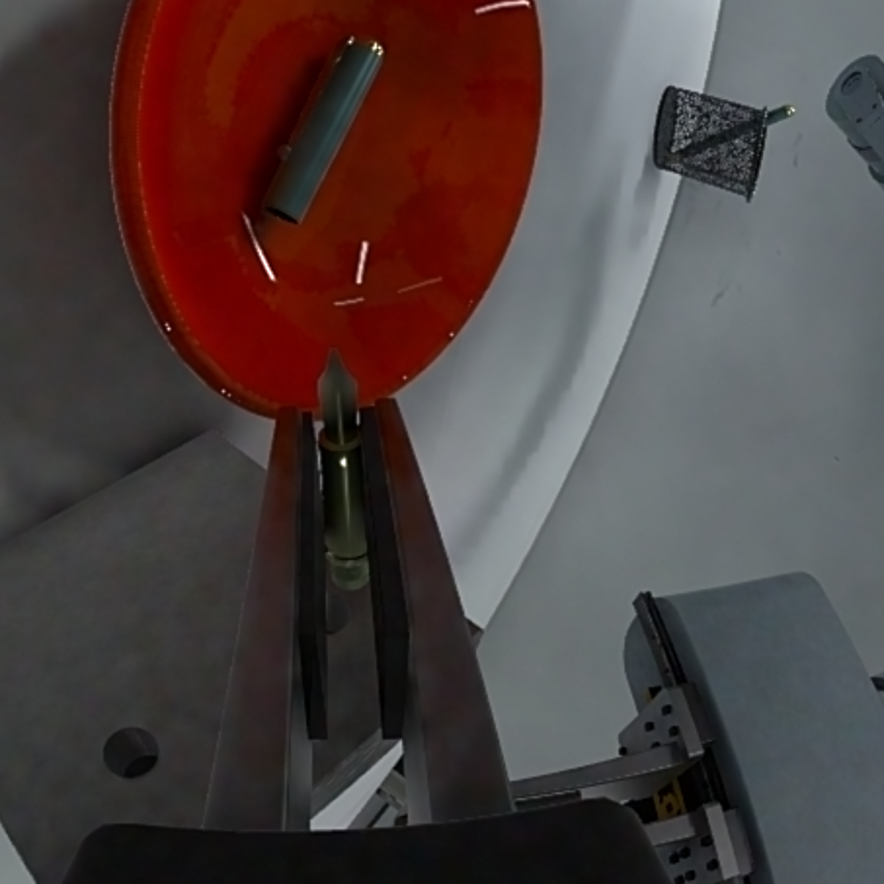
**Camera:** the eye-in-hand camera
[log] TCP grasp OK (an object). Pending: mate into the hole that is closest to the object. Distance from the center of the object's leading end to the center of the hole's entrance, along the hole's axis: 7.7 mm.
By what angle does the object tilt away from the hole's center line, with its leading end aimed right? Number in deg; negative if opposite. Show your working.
Leading end at (350, 576)
50 mm back along its center line: (338, 394)
If it were straight, that would be at (358, 395)
The difference has a component of 20.4 px left
At about 5.87 px/mm, that's 20.4 / 5.87 = 3.5 mm
Its back end leans asin(3.5 / 50) = 4° that way, so its leading end points right
=> 4
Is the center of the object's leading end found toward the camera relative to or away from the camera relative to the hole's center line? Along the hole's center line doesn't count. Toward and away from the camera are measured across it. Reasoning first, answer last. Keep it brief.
Leading end at (350, 576), hole at (324, 613)
Gap along the axis ≈ 7.7 mm
Pushed straight in, it lands at (349, 596)
Its miss has a component of 17.8 px away from the camera
Scale that way ≈ 3.51 px/mm
Offset = 17.8 / 3.51 = 5.1 mm
=> Away
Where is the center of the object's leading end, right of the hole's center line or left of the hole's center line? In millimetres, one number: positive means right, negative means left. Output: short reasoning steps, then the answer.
Leading end at (350, 576), hole at (324, 613)
Gap along the axis ≈ 7.7 mm
Pushed straight in, it lands at (349, 596)
Its miss has a component of 24.7 px right
Scale that way ≈ 4.33 px/mm
Offset = 24.7 / 4.33 = 5.7 mm
=> 5.7
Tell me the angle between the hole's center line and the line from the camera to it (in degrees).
34
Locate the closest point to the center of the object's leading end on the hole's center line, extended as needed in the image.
(324, 594)
